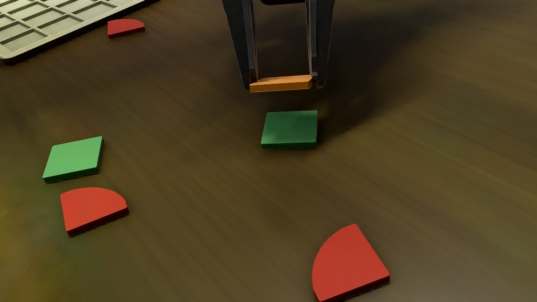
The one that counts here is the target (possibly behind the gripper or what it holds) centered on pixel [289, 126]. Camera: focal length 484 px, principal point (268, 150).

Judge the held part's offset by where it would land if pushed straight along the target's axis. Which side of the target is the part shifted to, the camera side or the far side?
The camera side, 3.0 mm.
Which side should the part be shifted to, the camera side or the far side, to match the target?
The far side, 3.0 mm.
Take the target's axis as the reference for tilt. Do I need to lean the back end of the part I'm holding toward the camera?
Yes.
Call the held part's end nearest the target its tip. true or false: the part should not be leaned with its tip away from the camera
false
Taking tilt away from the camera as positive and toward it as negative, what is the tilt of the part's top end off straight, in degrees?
+24°
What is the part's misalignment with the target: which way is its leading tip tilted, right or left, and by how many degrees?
Left, 3 degrees
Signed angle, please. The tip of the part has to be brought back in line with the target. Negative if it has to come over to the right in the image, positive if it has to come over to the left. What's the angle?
-3°
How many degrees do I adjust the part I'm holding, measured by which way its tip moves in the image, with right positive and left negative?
3°
